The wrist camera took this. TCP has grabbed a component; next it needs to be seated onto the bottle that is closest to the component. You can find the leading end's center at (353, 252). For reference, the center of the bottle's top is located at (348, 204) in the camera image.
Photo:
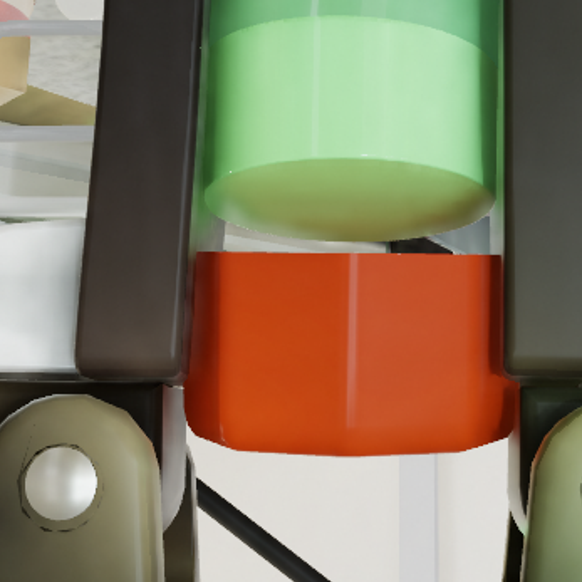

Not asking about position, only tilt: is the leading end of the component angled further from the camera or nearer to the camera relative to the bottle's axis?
Nearer
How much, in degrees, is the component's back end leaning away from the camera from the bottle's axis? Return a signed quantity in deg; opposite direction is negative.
14.8
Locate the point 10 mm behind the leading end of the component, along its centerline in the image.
(351, 390)
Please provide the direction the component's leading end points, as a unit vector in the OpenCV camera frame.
[0.01, -0.99, 0.12]
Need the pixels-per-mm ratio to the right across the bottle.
13.5
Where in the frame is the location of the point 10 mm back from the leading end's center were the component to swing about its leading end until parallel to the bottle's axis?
(351, 388)
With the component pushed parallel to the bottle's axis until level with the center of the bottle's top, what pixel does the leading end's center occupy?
(353, 204)
